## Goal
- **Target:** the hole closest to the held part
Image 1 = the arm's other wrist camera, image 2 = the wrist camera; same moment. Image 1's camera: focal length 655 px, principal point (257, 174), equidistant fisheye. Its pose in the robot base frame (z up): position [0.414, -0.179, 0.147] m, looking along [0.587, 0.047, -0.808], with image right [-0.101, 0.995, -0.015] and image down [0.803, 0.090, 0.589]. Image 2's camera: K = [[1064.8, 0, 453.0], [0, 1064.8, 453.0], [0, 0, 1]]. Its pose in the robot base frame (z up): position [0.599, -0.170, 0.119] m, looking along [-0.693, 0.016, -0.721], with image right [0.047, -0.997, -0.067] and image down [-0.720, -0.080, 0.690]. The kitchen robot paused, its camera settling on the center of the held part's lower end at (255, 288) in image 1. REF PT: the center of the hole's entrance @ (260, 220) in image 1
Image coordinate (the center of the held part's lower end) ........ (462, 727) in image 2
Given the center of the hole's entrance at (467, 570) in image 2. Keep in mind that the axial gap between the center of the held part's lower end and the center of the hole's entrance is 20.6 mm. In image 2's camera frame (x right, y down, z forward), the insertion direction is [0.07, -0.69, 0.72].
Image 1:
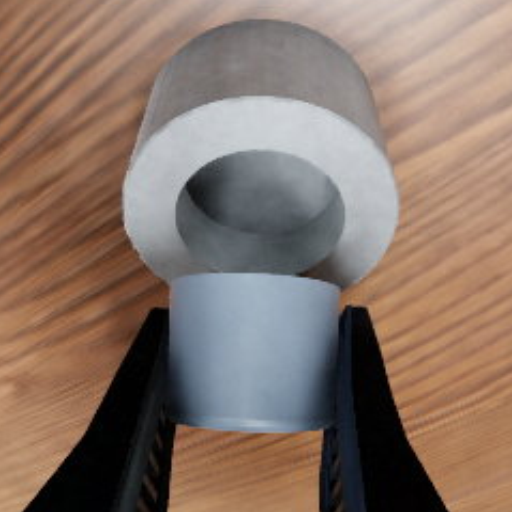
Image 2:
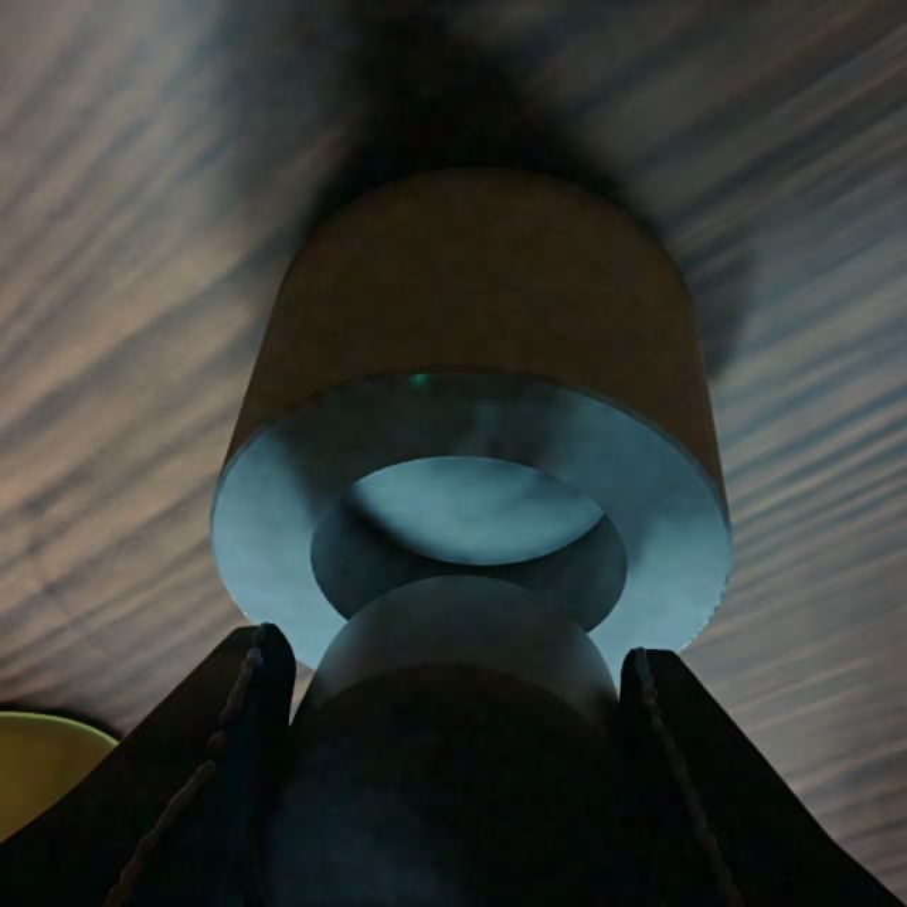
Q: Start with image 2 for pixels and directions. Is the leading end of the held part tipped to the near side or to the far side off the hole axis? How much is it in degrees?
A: far side, 35°

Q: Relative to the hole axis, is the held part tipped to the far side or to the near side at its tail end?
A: near side

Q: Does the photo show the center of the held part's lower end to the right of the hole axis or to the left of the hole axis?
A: right

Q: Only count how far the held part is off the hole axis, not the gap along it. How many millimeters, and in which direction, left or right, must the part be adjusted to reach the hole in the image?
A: 0.7 mm, left
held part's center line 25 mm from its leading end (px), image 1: (249, 419)
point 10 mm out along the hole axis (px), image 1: (259, 251)
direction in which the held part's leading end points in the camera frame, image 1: [0.04, -0.94, 0.32]
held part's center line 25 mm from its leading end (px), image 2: (447, 856)
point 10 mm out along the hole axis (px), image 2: (462, 640)
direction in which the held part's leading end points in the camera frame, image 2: [0.06, -0.15, 0.99]
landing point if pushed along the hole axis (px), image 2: (473, 572)
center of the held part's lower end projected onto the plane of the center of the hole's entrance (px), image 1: (256, 219)

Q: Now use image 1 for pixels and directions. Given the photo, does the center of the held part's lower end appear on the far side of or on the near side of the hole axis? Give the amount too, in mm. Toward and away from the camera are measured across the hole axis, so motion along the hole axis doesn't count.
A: near side, 0.3 mm

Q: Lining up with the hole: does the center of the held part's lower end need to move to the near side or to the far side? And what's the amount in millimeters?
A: far side, 0.3 mm
